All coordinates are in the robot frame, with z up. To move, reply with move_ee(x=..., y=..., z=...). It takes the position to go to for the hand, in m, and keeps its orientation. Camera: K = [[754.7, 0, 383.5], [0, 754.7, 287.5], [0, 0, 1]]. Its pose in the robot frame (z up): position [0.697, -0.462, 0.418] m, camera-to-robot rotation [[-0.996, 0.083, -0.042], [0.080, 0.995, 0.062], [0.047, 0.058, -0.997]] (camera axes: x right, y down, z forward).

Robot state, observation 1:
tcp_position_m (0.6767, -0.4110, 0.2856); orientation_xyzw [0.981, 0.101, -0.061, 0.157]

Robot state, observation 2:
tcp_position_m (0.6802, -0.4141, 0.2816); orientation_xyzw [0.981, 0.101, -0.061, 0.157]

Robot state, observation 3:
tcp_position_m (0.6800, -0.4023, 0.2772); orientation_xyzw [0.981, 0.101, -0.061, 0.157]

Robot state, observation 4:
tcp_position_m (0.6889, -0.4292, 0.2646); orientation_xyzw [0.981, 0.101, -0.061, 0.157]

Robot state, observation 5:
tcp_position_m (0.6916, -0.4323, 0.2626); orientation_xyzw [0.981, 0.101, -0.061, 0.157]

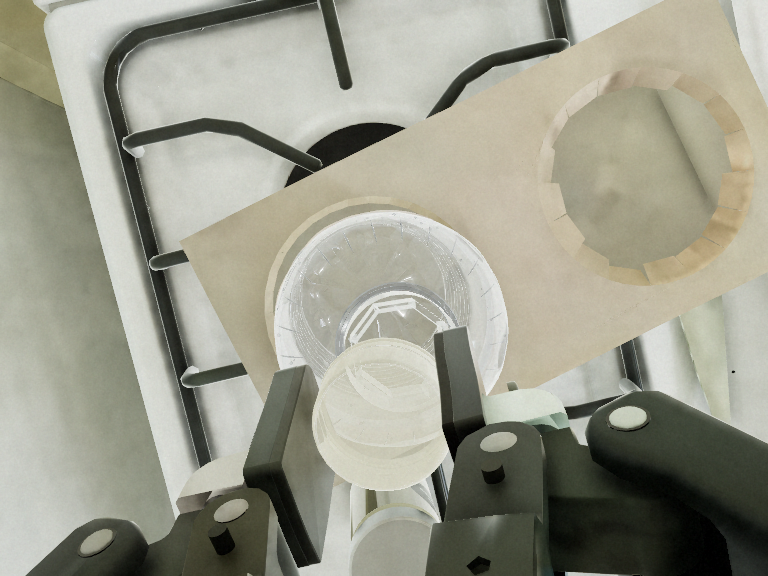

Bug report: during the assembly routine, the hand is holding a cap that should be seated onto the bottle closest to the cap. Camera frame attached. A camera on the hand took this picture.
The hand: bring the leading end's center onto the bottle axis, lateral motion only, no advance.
move_ee(x=0.6872, y=-0.4416, z=0.2626)
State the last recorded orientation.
[0.981, 0.101, -0.061, 0.157]
